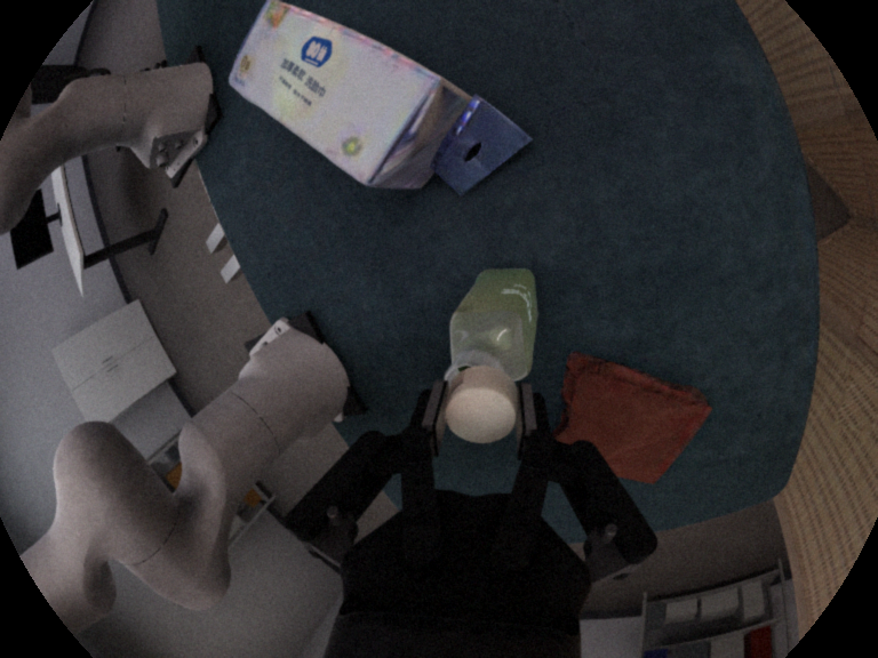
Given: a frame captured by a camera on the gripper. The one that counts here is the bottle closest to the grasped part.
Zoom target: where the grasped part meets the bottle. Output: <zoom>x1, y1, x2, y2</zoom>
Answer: <zoom>400, 310, 550, 460</zoom>
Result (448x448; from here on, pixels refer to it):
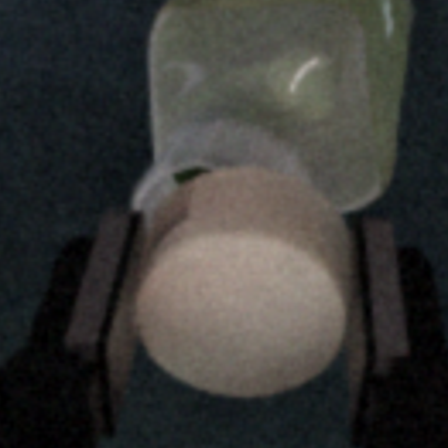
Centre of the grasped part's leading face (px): (247, 254)
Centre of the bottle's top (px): (212, 233)
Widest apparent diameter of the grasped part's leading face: 206 px
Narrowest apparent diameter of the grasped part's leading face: 165 px
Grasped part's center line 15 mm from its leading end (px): (242, 304)
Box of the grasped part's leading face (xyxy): [146, 166, 351, 332]
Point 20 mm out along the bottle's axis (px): (179, 299)
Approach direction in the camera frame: [0.36, -0.44, 0.82]
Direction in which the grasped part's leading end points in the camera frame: [0.18, -0.41, 0.89]
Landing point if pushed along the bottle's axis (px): (253, 242)

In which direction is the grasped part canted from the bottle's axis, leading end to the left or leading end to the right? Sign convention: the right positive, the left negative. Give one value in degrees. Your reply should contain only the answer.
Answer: -9

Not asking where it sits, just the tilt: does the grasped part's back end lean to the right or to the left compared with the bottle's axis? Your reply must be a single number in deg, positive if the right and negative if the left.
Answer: +9

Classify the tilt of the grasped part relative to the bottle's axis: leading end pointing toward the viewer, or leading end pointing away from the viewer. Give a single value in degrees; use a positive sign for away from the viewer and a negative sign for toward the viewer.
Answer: +6

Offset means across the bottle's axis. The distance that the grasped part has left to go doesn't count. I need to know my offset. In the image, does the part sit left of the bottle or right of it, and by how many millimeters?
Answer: Right of it, 7.8 mm

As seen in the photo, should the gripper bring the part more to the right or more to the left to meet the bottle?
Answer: It should bring it more to the left.
